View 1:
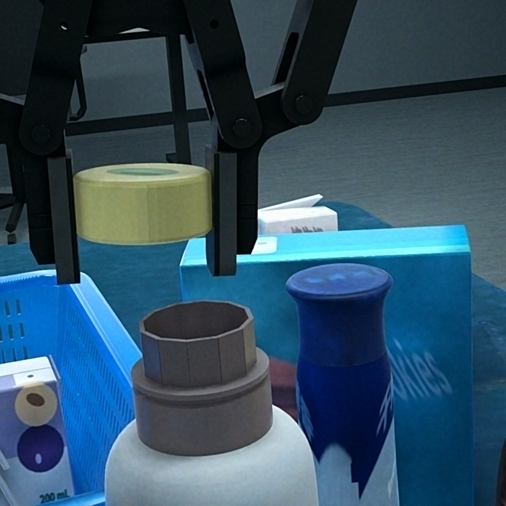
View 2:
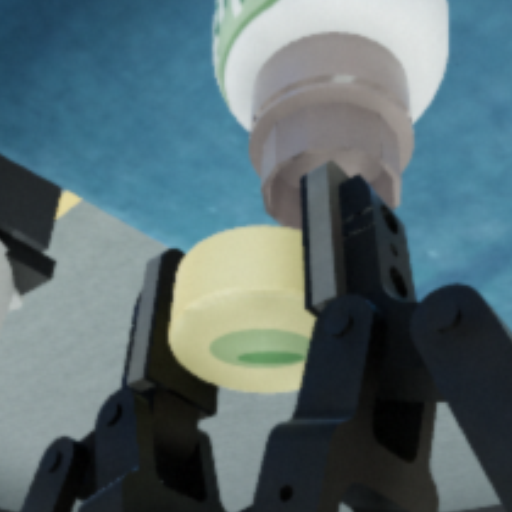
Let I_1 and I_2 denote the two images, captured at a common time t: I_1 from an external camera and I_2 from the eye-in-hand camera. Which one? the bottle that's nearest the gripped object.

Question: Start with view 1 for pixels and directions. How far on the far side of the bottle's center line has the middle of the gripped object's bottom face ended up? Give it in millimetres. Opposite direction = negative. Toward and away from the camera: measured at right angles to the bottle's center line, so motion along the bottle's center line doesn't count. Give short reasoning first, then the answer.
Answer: View 1: leading end at [144, 231], bottle at [195, 319]
View 2: leading end at [264, 282], bottle at [330, 196]
Let g be the gap along the axis, d the offset away from view 1's camera, and s the offset to the right in view 1
s ≈ -12.4 mm
In view 1 it looks 27.3 mm out along the axis: 0.94 g + 0.35 d + 0.01 s = 27.3
In view 2 it looks 18.8 mm out along the axis: 0.77 g - 0.56 d - 0.31 s = 18.8
Solving: g = 25.9 mm, d = 8.9 mm
=> 8.9
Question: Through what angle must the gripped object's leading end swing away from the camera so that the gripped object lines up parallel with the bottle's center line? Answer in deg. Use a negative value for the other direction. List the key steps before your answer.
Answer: If it were straight, the gripped object would be seen about 75° from end-on
It's seen about 79° from end-on
Its back end leans 79 - 75 = 4° away from the camera, so its leading end points towards the camera
=> 4
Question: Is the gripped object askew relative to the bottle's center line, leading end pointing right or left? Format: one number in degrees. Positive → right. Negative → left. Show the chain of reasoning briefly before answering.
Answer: Leading end at [144, 231]
10 mm back along its center line: [143, 198]
If it were straight, that would be at [141, 199]
The difference has a component of 2.1 px right
At about 3.41 px/mm, that's 2.1 / 3.41 = 0.6 mm
Its back end leans asin(0.6 / 10) = 3° that way, so its leading end points left
=> -3
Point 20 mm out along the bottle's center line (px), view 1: [189, 255]
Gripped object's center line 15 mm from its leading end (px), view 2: [263, 337]
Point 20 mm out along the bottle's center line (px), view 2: [331, 263]
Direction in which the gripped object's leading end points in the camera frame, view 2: [0.04, -0.81, 0.58]
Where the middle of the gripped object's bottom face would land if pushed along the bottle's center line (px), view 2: [268, 194]
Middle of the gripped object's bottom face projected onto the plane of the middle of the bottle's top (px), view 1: [153, 313]
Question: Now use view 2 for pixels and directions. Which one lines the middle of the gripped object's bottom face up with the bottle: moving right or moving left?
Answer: Right
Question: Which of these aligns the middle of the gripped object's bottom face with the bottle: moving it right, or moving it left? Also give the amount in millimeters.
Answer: Right, 15.2 mm
